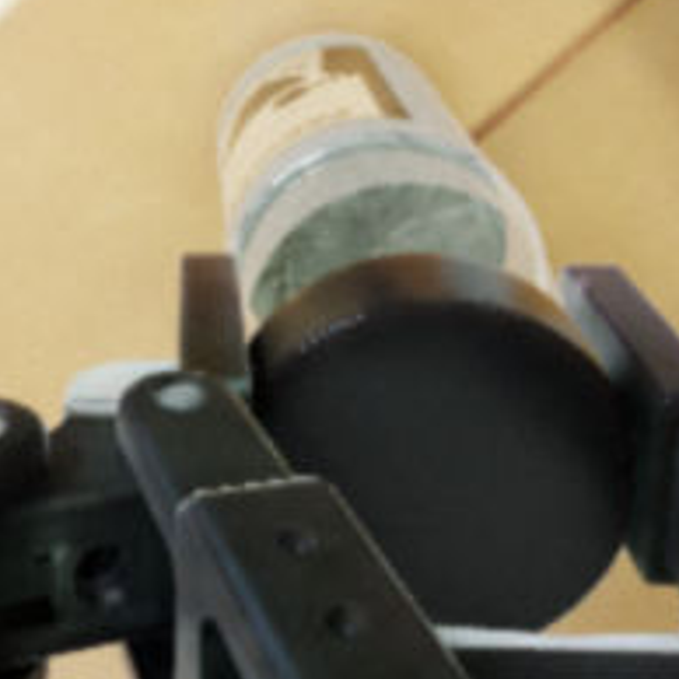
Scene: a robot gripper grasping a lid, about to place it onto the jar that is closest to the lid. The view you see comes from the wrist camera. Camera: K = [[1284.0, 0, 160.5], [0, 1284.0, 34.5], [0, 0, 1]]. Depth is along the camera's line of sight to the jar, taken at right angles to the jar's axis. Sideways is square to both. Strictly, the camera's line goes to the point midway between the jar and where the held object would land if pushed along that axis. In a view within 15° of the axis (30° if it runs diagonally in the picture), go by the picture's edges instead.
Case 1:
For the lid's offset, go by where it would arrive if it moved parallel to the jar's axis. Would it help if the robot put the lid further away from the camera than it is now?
No
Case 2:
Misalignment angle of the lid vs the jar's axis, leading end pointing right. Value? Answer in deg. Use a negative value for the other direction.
2
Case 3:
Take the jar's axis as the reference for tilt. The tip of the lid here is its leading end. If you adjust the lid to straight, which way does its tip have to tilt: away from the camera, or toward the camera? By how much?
Away from the camera, 3 degrees
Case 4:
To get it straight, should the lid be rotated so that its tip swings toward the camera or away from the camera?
Away from the camera
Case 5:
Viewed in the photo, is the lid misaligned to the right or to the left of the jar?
Left
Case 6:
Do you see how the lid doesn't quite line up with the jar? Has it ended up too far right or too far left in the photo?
It's ended up too far left.
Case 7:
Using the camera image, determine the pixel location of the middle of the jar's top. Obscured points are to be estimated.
(387, 291)
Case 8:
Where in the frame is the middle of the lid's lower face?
(414, 427)
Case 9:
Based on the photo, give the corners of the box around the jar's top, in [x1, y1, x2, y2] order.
[226, 135, 548, 439]
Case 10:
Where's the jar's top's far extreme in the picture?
(437, 431)
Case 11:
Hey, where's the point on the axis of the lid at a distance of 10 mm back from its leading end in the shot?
(428, 477)
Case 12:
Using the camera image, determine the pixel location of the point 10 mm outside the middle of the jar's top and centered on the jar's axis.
(398, 321)
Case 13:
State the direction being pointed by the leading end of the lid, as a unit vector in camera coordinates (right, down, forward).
[0.03, -0.26, 0.97]
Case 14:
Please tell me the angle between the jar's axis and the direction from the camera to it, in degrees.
24
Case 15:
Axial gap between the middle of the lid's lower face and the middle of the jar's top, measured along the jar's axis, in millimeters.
26.3 mm
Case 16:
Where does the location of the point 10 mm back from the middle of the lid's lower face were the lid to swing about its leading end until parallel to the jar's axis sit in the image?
(429, 472)
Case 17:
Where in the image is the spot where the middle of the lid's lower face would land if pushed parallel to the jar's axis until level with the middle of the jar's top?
(381, 332)
